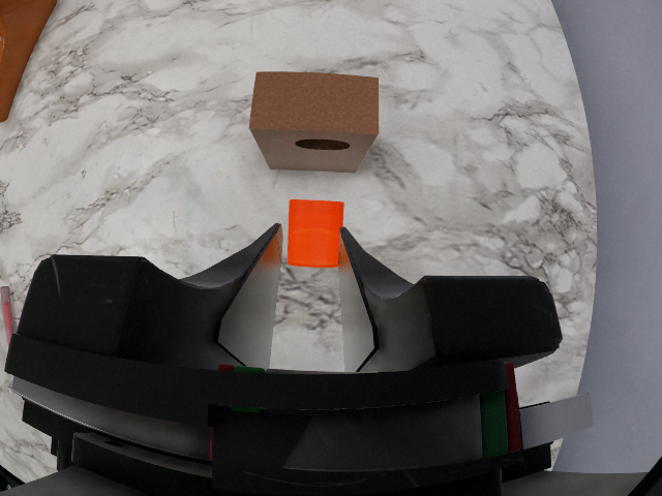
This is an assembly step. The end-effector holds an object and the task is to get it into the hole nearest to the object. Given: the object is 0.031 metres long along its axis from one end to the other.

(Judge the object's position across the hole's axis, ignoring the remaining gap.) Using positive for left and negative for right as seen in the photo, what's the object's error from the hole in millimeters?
+1.6 mm

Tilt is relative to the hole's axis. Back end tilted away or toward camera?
away

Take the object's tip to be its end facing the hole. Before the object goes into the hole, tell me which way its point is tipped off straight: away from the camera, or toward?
Toward

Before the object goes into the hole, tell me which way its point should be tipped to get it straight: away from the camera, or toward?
Away

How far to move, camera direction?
4.5 mm away from the camera.

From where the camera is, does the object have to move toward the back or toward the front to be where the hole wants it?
back
